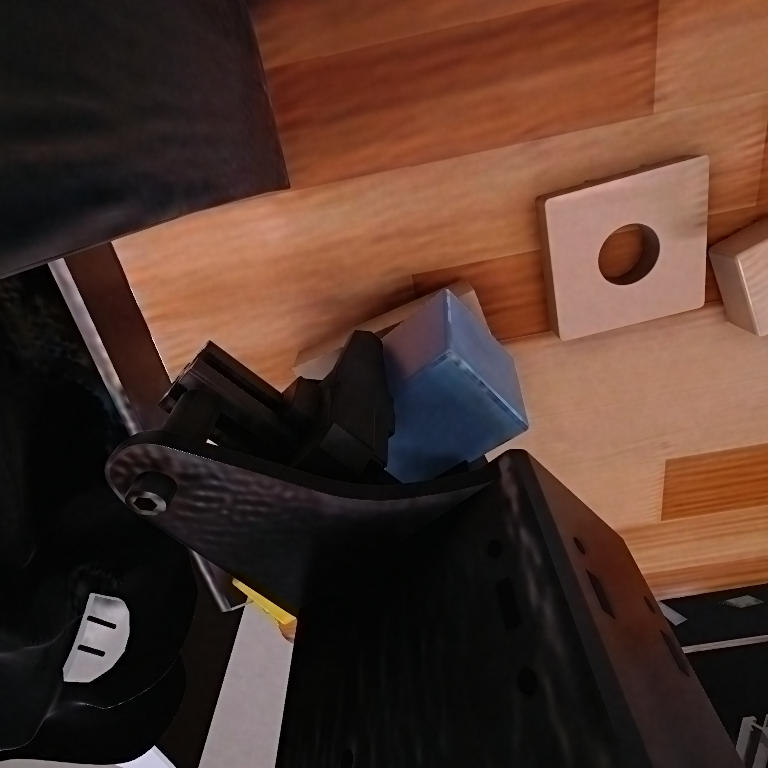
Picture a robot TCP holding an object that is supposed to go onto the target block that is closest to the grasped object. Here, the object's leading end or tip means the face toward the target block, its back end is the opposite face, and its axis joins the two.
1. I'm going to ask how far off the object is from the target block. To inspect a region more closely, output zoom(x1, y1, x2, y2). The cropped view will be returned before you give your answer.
zoom(250, 150, 590, 490)
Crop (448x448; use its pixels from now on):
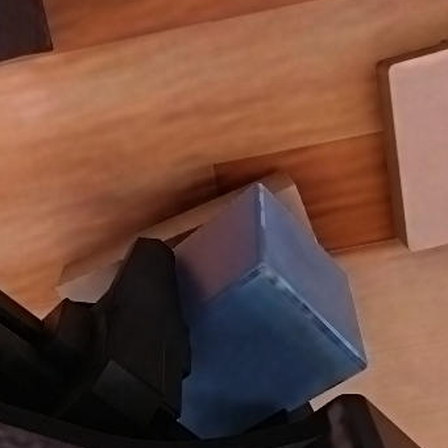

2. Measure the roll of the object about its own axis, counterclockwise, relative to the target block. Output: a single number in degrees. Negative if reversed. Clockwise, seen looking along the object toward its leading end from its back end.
21

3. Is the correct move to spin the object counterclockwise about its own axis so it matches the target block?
no

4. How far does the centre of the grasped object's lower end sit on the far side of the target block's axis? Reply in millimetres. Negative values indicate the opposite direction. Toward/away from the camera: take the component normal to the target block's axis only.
-0.4

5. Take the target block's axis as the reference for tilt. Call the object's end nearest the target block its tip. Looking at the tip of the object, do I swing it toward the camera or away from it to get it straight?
Away

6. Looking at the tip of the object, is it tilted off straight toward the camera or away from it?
Toward

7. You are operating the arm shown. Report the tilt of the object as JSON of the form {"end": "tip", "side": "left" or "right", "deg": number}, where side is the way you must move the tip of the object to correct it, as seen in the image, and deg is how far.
{"end": "tip", "side": "left", "deg": 7}

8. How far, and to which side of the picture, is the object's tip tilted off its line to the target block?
7° to the right

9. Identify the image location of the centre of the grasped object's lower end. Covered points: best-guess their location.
(196, 308)

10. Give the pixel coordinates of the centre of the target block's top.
(196, 290)

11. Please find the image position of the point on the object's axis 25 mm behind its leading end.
(187, 388)

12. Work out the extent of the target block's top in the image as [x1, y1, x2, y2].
[53, 182, 337, 382]

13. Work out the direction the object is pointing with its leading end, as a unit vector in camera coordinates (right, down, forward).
[0.09, -0.61, 0.79]

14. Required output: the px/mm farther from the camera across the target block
3.9

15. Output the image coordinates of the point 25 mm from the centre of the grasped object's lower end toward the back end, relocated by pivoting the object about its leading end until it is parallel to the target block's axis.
(202, 367)

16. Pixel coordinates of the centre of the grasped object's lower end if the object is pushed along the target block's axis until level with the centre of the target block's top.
(194, 288)
